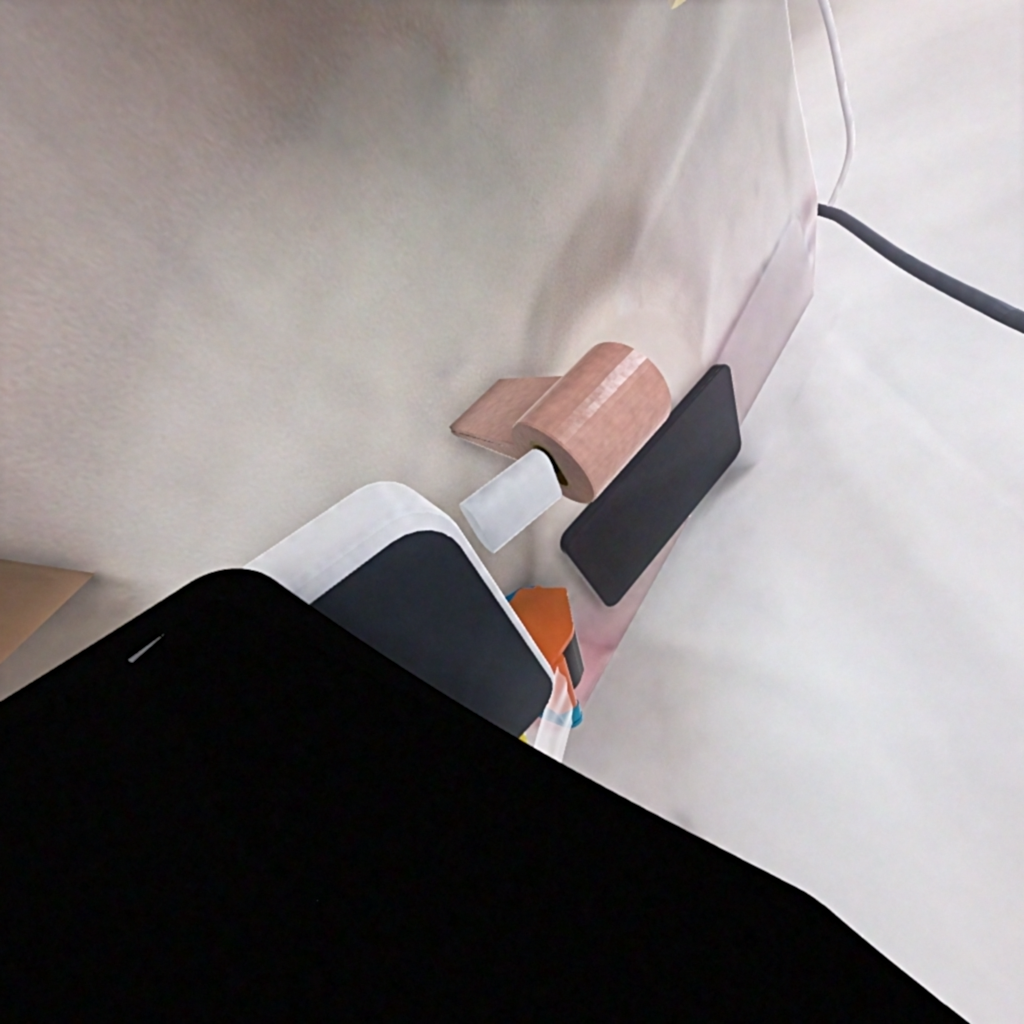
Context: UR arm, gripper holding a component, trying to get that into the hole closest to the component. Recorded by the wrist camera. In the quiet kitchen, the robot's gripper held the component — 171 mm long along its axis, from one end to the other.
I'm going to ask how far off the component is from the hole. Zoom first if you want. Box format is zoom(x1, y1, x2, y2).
zoom(320, 300, 670, 650)
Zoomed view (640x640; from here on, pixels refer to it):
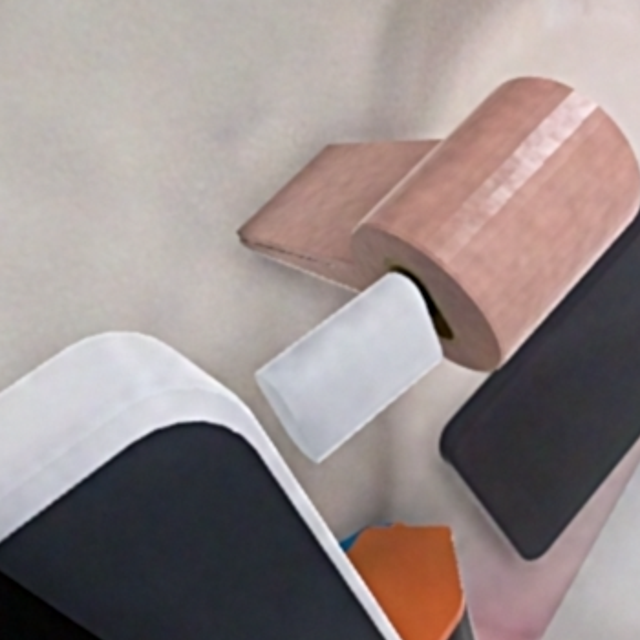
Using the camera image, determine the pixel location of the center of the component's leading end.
(415, 318)
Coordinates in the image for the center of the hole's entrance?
(422, 303)
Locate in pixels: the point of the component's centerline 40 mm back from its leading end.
(162, 522)
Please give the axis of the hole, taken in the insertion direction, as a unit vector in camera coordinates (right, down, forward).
[0.68, -0.72, 0.17]
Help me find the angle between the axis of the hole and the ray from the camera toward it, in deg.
70.1°
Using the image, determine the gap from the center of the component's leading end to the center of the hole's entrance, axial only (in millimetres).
4.9 mm
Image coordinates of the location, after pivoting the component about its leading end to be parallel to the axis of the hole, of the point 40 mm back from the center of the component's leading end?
(195, 550)
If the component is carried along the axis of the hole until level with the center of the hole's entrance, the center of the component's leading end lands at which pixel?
(439, 292)
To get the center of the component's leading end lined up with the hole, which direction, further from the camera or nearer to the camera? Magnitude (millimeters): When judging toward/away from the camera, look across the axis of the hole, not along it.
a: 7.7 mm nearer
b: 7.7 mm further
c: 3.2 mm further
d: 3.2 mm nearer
b
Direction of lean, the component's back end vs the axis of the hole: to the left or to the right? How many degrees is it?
Left, 6.9°
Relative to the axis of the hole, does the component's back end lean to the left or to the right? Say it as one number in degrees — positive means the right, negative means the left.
-6.9
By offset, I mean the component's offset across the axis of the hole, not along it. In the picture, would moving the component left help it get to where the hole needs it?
Yes
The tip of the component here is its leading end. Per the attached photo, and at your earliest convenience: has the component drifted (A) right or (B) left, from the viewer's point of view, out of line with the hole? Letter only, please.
A
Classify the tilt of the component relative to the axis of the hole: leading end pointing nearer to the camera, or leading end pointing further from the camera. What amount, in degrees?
Further, 7.5°
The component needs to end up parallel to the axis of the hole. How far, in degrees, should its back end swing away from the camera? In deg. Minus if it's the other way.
7.5
